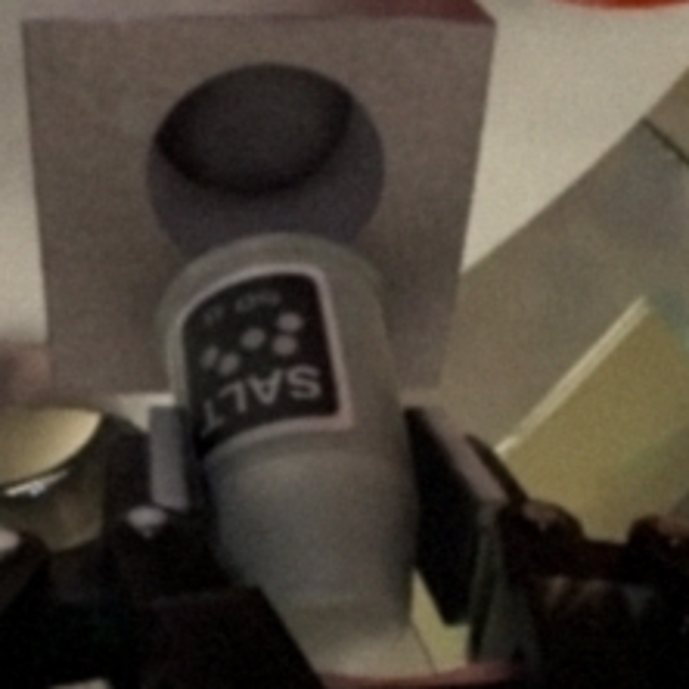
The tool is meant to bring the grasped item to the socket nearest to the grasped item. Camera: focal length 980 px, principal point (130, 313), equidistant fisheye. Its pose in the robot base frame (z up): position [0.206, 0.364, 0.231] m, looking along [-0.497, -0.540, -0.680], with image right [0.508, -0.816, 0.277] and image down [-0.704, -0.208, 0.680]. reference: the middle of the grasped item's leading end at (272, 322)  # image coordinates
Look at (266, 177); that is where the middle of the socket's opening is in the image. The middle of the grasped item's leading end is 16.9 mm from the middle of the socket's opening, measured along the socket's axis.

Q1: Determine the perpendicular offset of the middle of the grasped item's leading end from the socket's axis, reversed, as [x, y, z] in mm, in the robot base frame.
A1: [19.2, 12.0, -4.4]

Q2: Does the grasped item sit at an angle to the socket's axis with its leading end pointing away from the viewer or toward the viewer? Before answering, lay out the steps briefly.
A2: Leading end at (272, 322)
50 mm back along its center line: (305, 534)
If it were straight, that would be at (302, 507)
The difference has a component of 29.3 px away from the viewer
At about 4.27 px/mm, that's 29.3 / 4.27 = 6.9 mm
Its back end leans asin(6.9 / 50) = 8° that way, so its leading end points toward the viewer
Final answer: Toward

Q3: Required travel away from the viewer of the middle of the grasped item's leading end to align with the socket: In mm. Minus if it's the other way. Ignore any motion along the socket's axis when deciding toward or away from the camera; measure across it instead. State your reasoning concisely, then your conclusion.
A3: Leading end at (272, 322), socket at (266, 177)
Gap along the axis ≈ 16.9 mm
Pushed straight in, it lands at (264, 276)
Its miss has a component of 96.9 px away from the viewer
Scale that way ≈ 4.27 px/mm
Offset = 96.9 / 4.27 = 22.7 mm
Final answer: -22.7

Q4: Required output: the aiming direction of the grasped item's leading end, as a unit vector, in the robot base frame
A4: [0.10, -0.26, -0.96]

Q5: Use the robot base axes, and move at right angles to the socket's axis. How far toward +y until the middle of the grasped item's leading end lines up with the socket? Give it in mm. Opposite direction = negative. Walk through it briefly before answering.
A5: Move to the right ≈ 4.2 mm, along [0.70, -0.67, 0.25]
Move away from the viewer ≈ -22.7 mm, along [-0.72, -0.65, 0.24]
y: 4.2 × -0.67 + -22.7 × -0.65 = 11.9 mm
Final answer: 11.9

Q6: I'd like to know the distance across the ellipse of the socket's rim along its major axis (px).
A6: 239

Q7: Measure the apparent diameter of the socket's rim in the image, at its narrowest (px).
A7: 213

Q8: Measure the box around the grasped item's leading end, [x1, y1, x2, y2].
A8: [154, 228, 389, 402]

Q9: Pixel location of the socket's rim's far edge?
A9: (285, 276)

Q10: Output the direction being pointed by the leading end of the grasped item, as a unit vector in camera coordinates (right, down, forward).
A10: [-0.01, -0.67, 0.74]

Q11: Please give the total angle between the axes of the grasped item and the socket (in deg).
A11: 8
